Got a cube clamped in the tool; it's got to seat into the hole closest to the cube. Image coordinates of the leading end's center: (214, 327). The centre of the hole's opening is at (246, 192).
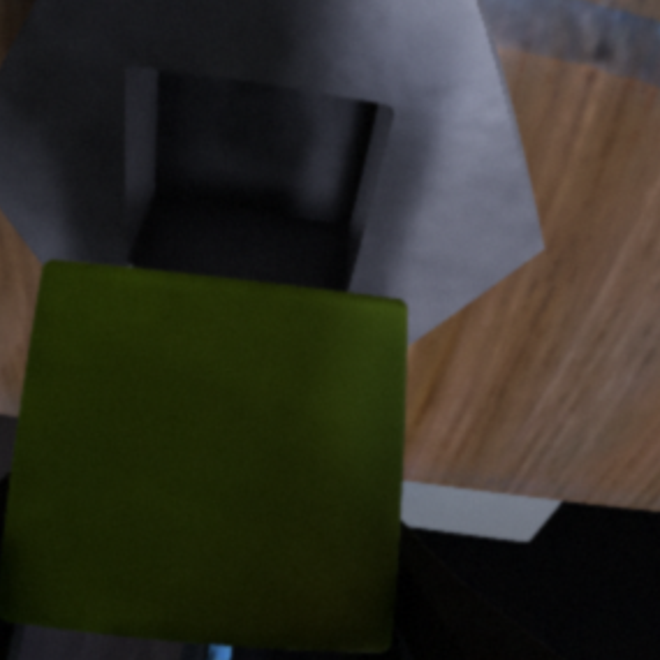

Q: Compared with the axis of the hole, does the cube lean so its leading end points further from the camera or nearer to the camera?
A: Nearer

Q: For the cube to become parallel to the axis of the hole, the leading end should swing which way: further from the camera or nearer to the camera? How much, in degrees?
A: 26° further

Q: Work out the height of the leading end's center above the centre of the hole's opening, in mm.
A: 45

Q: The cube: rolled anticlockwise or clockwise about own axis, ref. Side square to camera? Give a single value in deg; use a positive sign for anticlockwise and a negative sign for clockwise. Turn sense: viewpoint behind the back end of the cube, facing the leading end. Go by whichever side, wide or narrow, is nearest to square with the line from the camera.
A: -3

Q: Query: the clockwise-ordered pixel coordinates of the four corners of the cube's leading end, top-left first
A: (42, 254), (410, 296), (328, 376), (79, 349)

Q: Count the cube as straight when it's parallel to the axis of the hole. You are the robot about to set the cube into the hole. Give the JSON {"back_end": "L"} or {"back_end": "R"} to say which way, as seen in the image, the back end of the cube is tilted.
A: {"back_end": "R"}

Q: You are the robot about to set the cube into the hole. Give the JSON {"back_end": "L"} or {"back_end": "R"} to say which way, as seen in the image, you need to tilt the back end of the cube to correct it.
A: {"back_end": "L"}

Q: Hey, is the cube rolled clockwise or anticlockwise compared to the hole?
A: Clockwise

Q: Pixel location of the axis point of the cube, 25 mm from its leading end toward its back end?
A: (202, 461)

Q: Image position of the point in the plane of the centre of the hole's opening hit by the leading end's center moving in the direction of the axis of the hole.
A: (247, 189)

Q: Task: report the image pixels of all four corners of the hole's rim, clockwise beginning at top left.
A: (124, 65), (395, 106), (345, 302), (126, 264)

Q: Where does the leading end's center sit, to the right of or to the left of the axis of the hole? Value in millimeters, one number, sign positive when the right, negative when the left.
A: 0

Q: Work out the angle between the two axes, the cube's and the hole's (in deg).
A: 27

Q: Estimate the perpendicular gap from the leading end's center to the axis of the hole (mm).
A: 1
